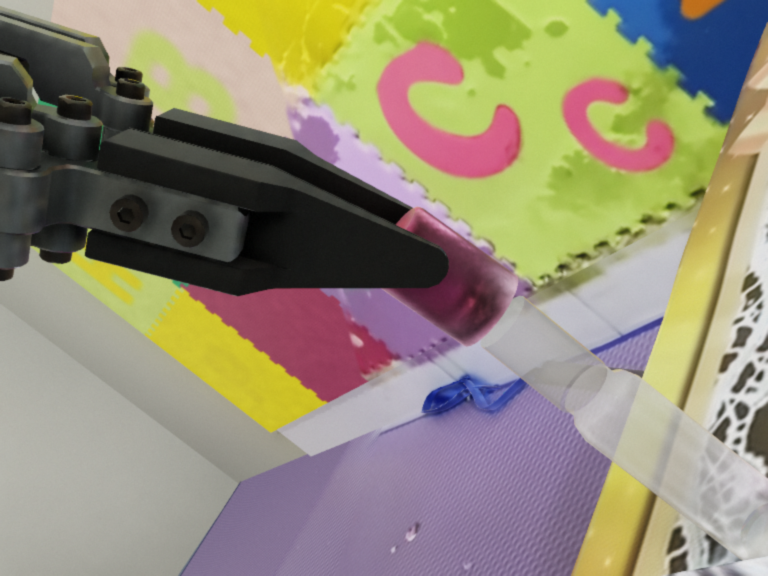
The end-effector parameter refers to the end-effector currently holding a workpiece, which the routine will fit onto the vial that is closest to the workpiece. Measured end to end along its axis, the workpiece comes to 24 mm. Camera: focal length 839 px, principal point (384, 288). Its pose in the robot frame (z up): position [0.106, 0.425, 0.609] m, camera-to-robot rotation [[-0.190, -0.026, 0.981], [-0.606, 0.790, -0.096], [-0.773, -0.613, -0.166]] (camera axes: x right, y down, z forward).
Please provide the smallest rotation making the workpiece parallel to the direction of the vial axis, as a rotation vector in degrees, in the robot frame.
[4, 0, 0]

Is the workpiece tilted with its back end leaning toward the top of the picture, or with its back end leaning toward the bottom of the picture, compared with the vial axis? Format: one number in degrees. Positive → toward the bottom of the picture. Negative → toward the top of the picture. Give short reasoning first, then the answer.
Leading end at (489, 310)
10 mm back along its center line: (448, 281)
If it were straight, that would be at (450, 278)
The difference has a component of 3.1 px toward the bottom of the picture
At about 5.28 px/mm, that's 3.1 / 5.28 = 0.6 mm
Its back end leans asin(0.6 / 10) = 3° that way, so its leading end points toward the top of the picture
So: 3

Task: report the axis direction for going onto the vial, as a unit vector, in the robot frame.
[0.00, 0.00, -1.00]
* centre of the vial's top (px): (502, 321)
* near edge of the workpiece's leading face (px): (500, 319)
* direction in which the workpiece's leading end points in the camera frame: [0.81, 0.56, 0.18]
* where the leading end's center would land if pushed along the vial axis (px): (502, 320)
